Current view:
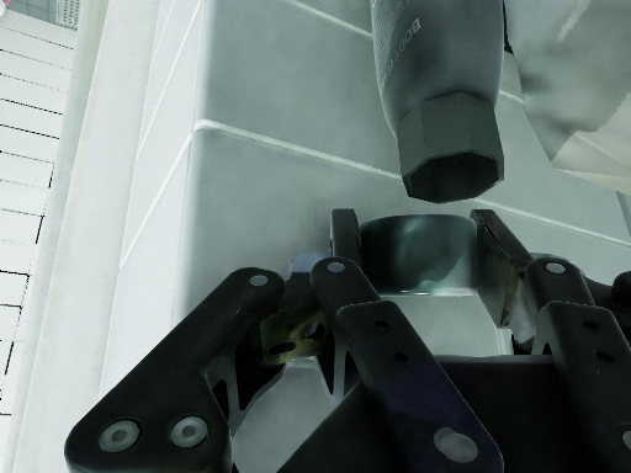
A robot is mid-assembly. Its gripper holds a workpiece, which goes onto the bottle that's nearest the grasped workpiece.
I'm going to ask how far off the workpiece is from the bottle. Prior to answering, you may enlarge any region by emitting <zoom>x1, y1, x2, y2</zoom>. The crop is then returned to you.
<zoom>280, 60, 560, 340</zoom>
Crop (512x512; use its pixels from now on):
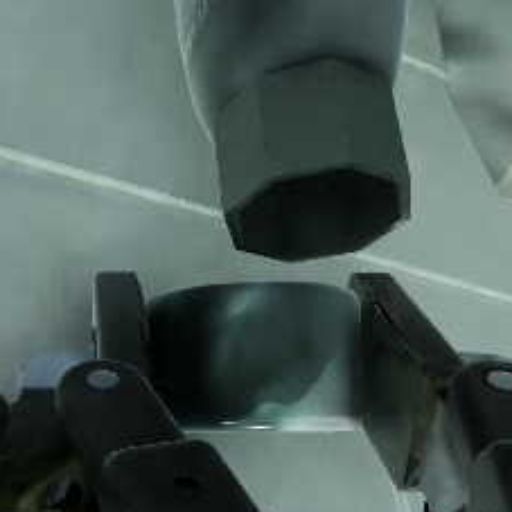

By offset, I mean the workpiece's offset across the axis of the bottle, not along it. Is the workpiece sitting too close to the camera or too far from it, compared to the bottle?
Too far

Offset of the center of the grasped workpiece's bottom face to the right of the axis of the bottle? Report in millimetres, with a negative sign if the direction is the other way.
-12.9

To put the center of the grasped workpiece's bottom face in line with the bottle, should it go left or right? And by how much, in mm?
Right, 12.9 mm

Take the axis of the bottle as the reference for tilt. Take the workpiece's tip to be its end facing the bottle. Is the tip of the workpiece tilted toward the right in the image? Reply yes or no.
yes

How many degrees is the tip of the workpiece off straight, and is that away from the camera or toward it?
18°, toward the camera

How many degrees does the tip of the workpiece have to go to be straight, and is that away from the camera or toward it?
18°, away from the camera
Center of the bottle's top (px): (318, 217)
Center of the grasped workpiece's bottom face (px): (249, 294)
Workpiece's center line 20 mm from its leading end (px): (253, 411)
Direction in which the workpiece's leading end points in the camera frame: [-0.01, -0.99, 0.10]
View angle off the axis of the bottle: 60°
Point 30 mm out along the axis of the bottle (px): (346, 387)
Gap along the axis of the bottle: 9.1 mm
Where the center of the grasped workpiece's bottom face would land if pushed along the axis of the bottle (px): (244, 248)
